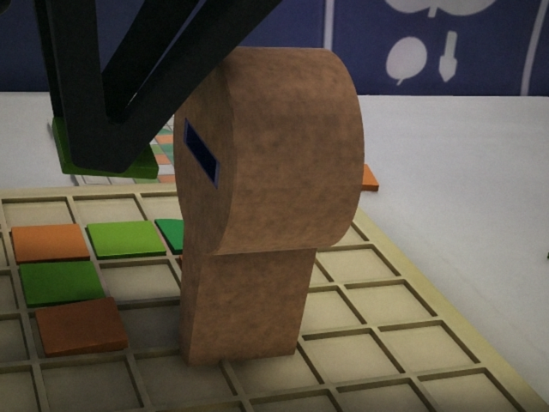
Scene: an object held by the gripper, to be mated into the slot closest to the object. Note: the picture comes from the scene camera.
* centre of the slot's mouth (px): (200, 151)
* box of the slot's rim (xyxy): [186, 122, 216, 183]
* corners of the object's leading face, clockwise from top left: (141, 122), (160, 168), (157, 180), (139, 133)
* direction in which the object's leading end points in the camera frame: [0.91, 0.06, 0.40]
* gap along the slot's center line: 14 mm
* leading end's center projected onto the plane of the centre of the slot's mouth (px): (197, 149)

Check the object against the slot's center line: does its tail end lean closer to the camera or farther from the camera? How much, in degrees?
closer, 2 deg

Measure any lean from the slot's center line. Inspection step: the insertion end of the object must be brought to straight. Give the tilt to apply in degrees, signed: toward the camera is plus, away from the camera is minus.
2°

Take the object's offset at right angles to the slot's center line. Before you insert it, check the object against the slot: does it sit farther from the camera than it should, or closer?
Farther

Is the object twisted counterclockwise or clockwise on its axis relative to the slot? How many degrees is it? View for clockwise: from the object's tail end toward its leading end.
clockwise, 7 deg

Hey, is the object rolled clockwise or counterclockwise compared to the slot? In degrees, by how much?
clockwise, 7 deg
